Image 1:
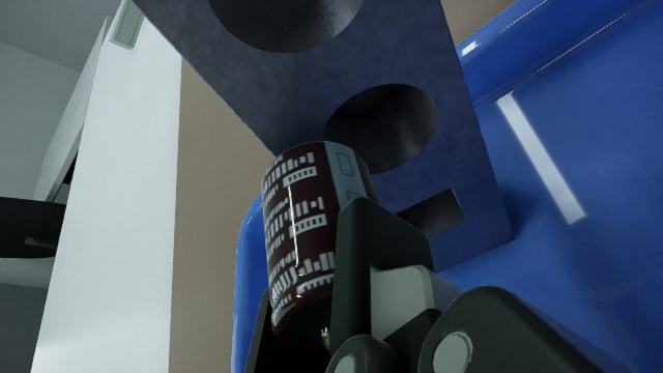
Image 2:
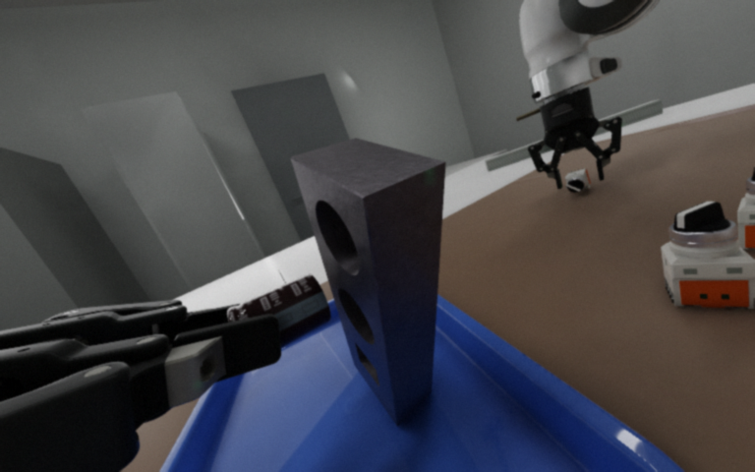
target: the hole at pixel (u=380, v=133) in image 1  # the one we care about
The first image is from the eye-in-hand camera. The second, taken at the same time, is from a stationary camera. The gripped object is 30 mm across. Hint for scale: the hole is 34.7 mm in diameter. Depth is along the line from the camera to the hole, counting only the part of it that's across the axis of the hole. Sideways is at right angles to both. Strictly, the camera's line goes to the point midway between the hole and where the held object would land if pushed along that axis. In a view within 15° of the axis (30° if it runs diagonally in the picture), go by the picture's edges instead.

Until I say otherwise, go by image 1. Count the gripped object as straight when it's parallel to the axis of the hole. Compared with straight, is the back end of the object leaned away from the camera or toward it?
Toward the camera

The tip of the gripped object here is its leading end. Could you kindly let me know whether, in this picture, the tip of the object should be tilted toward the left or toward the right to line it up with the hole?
The tip should be tilted toward the left.

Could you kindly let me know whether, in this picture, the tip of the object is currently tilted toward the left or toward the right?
The tip is tilted toward the right.

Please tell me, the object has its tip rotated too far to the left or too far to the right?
Too far to the right.

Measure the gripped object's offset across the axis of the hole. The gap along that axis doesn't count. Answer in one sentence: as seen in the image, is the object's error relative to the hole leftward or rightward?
Its error is leftward.

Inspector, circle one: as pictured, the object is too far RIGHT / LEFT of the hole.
Left

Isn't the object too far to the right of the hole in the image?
No
